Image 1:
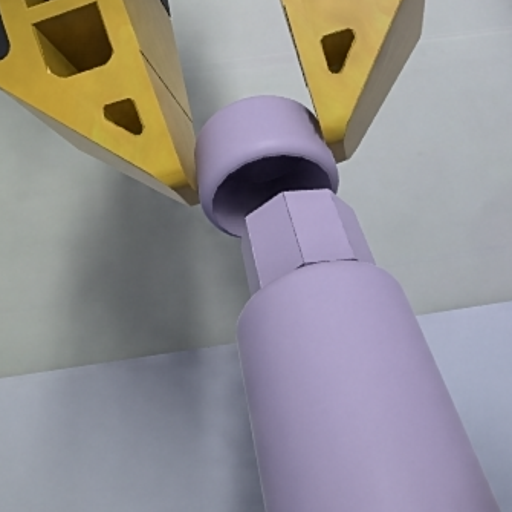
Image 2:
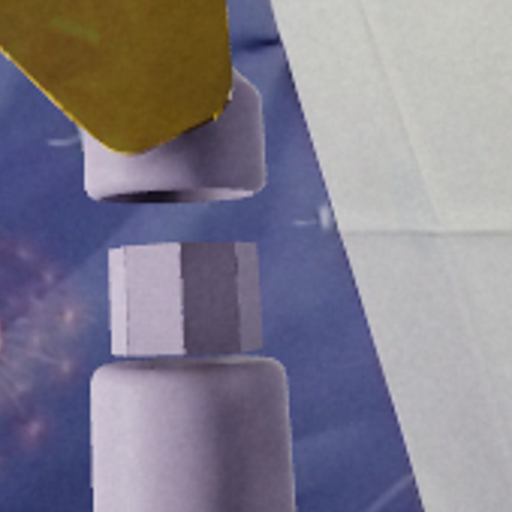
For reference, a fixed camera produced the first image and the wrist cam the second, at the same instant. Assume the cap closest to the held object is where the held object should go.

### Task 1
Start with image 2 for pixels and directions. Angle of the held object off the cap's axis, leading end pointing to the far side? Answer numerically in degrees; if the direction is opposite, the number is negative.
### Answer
1
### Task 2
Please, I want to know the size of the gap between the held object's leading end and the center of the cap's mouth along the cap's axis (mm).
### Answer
5.9 mm
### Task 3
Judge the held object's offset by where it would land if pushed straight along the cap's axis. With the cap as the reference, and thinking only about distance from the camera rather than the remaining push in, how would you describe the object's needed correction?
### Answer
Further from the camera
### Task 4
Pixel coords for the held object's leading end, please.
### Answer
(182, 246)
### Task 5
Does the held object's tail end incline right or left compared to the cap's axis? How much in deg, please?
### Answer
0°
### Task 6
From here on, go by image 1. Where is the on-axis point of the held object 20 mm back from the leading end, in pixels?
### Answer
(339, 366)
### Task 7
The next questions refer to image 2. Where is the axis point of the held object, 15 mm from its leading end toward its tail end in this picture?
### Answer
(188, 387)
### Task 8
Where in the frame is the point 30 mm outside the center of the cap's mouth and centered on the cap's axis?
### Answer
(187, 474)
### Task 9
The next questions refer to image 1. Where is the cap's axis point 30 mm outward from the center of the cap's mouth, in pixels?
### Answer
(326, 407)
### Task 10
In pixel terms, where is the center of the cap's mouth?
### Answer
(272, 199)
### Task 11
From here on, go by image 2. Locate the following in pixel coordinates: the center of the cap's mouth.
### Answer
(176, 196)
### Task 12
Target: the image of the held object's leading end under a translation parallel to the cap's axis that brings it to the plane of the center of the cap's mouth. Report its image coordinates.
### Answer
(180, 194)
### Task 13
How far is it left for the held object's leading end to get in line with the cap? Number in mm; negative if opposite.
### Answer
0.5
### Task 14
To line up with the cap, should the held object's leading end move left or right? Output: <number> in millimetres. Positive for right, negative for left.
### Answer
-0.5
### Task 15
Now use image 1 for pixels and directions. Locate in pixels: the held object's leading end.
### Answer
(296, 228)
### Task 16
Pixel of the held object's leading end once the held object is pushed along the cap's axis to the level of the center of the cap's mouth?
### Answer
(287, 197)
